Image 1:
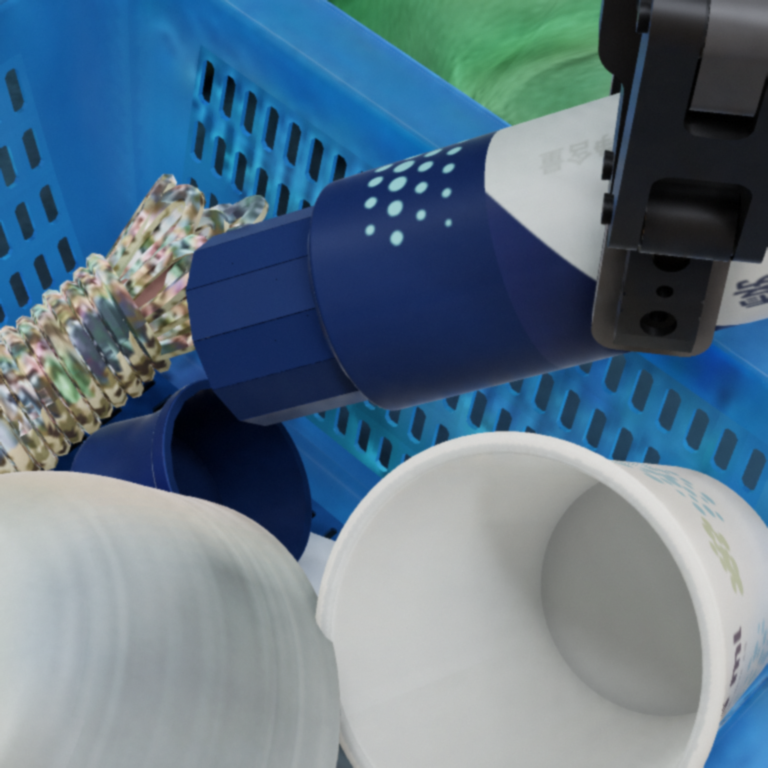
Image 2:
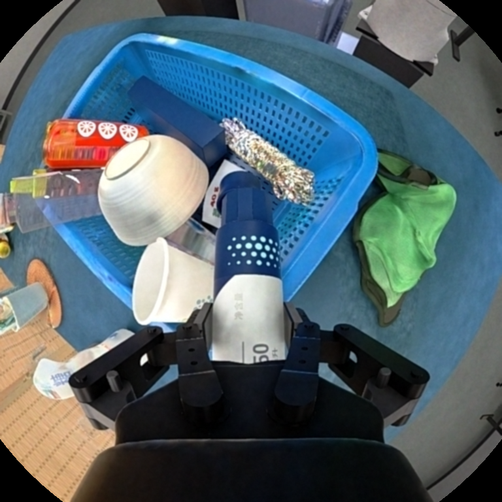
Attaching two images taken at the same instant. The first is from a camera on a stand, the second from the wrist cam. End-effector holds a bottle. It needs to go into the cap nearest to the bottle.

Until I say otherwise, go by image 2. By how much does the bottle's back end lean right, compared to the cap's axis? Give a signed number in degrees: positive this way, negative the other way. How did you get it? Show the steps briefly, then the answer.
Leading end at x=247, y=202
50 mm back along its center line: x=247, y=258
If it were straight, that would be at x=245, y=251
The difference has a component of 2.8 px right
At about 1.39 px/mm, that's 2.8 / 1.39 = 2.0 mm
Its back end leans asin(2.0 / 50) = 2° that way, so its leading end points left
Answer: 2
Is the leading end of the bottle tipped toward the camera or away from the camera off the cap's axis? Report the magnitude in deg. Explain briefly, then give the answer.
If it were straight, the bottle would be seen about 43° from end-on
It's seen about 55° from end-on
Its back end leans 55 - 43 = 12° away from the camera, so its leading end points toward the camera
Answer: 12 deg toward
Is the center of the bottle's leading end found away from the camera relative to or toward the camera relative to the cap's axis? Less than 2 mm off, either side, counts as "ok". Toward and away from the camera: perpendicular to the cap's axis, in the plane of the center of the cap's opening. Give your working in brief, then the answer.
Image 2: leading end at x=247, y=202, cap at x=239, y=206
Image 1: leading end at x=239, y=331, cap at x=240, y=477
Let g be the gap along the axis, d the offset away from image 2's camera, and s the offset to the right in image 2
s ≈ 7.0 mm
In image 2 it looks -4.3 mm out along the axis: 0.69 g + 0.72 d - 0.02 s = -4.3
In image 1 it looks -28.5 mm across the axis (down is positive): 0.82 d - 0.58 s = -28.5
Solving: g = 25.1 mm, d = -29.8 mm
Answer: Toward
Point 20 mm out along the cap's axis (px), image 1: x=305, y=448
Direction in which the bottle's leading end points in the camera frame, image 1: [-0.88, 0.23, 0.41]
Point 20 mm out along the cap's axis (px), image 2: x=238, y=221
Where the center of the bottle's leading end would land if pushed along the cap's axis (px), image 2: x=247, y=184
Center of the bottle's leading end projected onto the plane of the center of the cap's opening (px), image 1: x=157, y=372
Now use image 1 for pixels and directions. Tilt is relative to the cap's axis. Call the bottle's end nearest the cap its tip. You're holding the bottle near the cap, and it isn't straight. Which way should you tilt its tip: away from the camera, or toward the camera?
away
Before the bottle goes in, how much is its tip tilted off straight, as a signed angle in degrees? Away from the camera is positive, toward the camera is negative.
-9°
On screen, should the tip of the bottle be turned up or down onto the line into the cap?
down
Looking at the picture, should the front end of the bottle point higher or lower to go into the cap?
lower
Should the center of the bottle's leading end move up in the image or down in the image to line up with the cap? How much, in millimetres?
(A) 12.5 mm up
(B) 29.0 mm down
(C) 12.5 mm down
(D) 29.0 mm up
B
